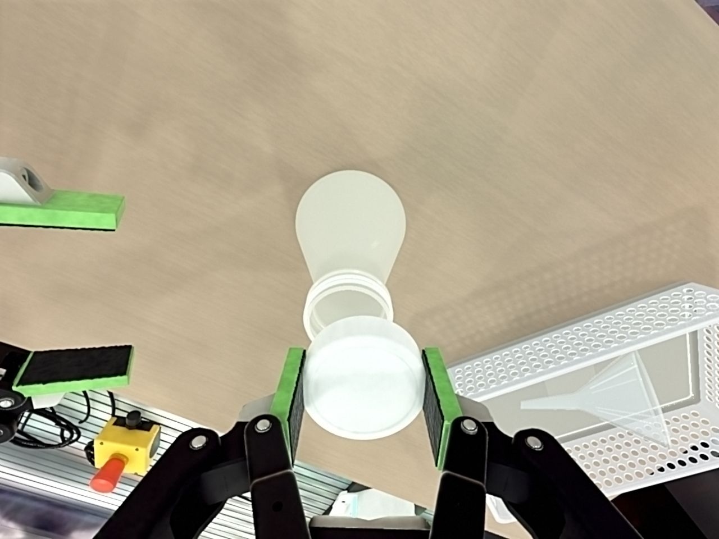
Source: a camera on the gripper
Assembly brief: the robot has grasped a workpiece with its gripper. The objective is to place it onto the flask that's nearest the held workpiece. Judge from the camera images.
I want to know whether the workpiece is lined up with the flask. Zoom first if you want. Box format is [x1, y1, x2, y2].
[200, 210, 430, 440]
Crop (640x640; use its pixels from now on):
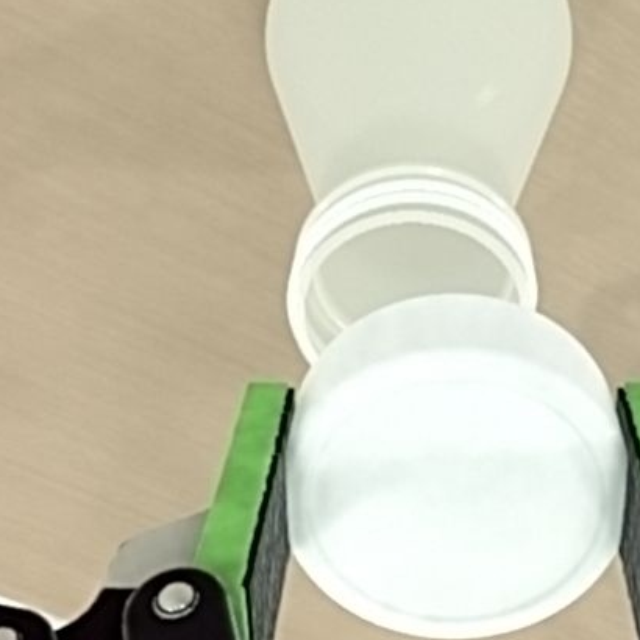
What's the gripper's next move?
Swing the workpiece's rear end 5.4° farther from the camera, pivoting on its leading end. Shift the workpiece 0.0069 m left and 0.0073 m closer to the camera. Then push it straight on.
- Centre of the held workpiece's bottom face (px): (453, 433)
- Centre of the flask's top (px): (414, 317)
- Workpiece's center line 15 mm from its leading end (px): (455, 492)
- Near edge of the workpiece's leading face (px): (454, 290)
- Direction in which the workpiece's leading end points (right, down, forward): [-0.01, -0.36, 0.93]
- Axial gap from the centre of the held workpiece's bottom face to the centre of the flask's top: 0.0233 m
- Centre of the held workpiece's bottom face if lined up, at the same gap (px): (412, 399)
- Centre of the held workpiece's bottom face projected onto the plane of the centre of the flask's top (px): (450, 348)
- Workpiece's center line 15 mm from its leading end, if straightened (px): (456, 499)
